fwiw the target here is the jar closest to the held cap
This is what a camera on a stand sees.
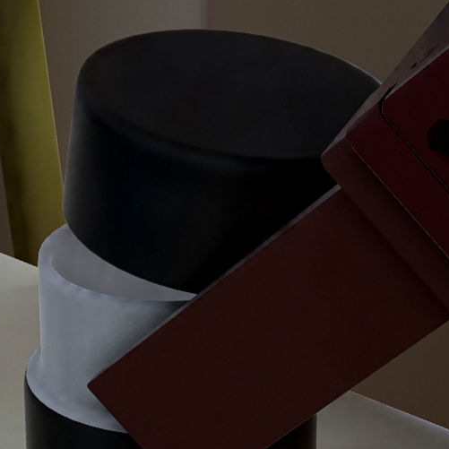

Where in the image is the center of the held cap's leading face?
[221, 222]
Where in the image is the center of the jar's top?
[168, 250]
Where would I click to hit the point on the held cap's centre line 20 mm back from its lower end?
[238, 106]
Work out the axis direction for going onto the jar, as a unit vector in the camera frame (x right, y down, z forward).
[0.02, 0.91, 0.40]
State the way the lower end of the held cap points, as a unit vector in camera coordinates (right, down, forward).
[-0.12, 0.88, 0.47]
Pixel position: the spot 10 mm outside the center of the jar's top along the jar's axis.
[168, 191]
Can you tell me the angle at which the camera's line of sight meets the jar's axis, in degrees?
67°
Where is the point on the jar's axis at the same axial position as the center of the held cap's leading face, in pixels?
[168, 208]
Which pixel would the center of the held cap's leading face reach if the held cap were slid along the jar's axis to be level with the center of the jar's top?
[221, 265]
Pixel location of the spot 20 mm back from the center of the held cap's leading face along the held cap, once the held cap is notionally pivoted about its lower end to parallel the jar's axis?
[221, 101]
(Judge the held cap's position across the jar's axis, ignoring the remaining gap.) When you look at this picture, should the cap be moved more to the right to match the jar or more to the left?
left
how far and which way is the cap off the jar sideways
8.4 mm right
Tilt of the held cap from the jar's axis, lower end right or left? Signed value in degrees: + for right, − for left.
-8
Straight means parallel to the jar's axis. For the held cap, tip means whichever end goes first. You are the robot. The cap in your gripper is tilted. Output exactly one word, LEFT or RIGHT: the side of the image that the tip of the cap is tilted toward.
LEFT
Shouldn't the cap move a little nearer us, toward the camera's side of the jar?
No
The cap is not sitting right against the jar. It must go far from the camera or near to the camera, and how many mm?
Far from the camera, by 6.2 mm.
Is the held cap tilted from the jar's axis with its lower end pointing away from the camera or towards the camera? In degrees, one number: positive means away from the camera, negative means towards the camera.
4
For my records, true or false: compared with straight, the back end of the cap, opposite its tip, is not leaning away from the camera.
True
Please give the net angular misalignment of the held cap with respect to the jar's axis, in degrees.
9°
